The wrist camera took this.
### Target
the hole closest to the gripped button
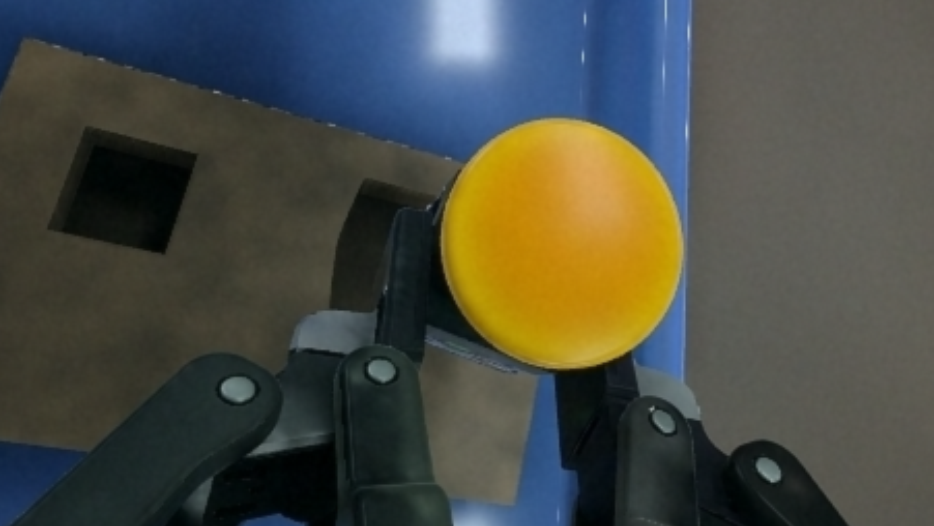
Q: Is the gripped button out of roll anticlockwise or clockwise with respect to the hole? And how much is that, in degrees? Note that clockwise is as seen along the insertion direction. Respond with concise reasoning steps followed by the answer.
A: Across its leading end, its midline runs from (396, 262) to (534, 318)
Matched to the hole, that would run from (392, 275) to (538, 306)
So it's rolled about 10° clockwise
Answer: Clockwise, 10°
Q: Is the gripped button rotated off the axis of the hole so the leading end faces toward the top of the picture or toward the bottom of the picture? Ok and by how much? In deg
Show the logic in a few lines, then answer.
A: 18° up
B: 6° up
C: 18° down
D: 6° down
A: Leading end at (466, 291)
50 mm back along its center line: (524, 261)
If it were straight, that would be at (554, 285)
The difference has a component of 27.7 px toward the top of the picture
At about 5.69 px/mm, that's 27.7 / 5.69 = 4.9 mm
Its rear end leans asin(4.9 / 50) = 6° that way, so its leading end points toward the bottom of the picture
Answer: D
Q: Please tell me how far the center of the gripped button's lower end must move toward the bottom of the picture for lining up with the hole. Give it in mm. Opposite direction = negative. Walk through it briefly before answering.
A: Leading end at (466, 291), hole at (415, 258)
Gap along the axis ≈ 26.7 mm
Pushed straight in, it lands at (434, 293)
Its miss has a component of 36.7 px toward the bottom of the picture
Scale that way ≈ 3.94 px/mm
Offset = 36.7 / 3.94 = 9.3 mm
Answer: -9.3
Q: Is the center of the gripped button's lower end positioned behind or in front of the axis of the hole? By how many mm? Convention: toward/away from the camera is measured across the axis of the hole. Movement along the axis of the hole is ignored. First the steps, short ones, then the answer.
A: Leading end at (466, 291), hole at (415, 258)
Gap along the axis ≈ 26.7 mm
Pushed straight in, it lands at (434, 293)
Its miss has a component of 14.9 px away from the viewer
Scale that way ≈ 3.83 px/mm
Offset = 14.9 / 3.83 = 3.9 mm
Answer: Behind, 3.9 mm
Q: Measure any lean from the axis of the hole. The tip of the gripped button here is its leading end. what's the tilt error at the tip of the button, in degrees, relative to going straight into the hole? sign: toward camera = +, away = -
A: -6°
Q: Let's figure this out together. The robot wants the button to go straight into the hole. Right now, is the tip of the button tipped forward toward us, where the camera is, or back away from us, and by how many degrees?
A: Back away from us, 6 degrees.
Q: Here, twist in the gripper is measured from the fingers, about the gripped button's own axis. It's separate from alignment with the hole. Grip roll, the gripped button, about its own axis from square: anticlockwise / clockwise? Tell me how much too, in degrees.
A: Clockwise, 10°
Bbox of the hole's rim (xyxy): [319, 174, 502, 340]
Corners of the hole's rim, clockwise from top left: (355, 174), (502, 213), (474, 340), (319, 308)
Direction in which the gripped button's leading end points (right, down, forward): [-0.33, 0.29, 0.90]
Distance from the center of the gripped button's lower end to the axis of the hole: 10.1 mm
